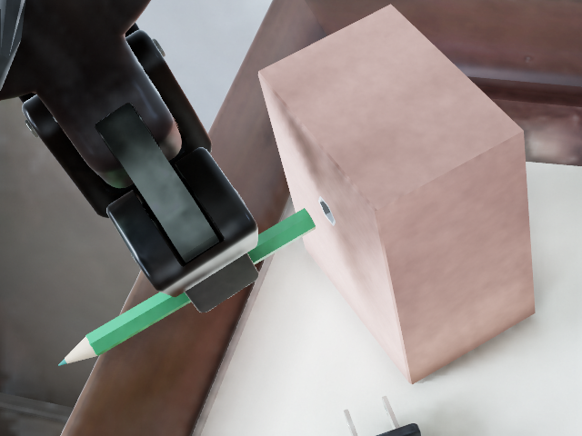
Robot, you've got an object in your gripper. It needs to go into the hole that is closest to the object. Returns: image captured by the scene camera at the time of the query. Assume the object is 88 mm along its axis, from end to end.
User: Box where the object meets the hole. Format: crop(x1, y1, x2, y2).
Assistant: crop(240, 160, 360, 280)
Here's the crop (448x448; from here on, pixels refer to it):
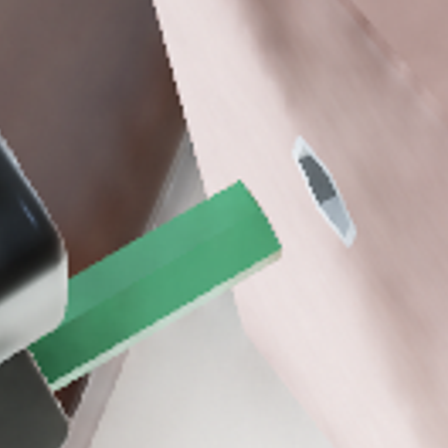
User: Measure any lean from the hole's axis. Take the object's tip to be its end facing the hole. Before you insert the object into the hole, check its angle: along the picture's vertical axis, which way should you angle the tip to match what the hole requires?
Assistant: Down
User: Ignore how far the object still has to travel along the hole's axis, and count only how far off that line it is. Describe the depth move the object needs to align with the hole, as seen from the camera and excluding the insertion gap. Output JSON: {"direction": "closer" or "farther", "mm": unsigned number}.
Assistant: {"direction": "farther", "mm": 2.0}
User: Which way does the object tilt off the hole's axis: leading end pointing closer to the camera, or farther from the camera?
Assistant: Closer
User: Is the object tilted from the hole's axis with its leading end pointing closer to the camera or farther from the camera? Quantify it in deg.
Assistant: Closer, 5°
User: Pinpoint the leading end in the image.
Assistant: (263, 217)
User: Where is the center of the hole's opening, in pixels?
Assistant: (324, 191)
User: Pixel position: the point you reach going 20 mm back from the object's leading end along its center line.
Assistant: (53, 339)
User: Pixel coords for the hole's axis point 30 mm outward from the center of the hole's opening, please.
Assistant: (9, 361)
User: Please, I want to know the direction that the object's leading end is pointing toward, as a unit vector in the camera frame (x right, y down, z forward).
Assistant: [0.86, -0.50, 0.11]
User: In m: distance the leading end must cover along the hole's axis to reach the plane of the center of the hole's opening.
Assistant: 0.0060 m
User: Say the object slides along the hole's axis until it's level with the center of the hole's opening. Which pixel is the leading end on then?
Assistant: (325, 183)
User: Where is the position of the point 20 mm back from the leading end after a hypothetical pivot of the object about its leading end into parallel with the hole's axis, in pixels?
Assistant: (52, 331)
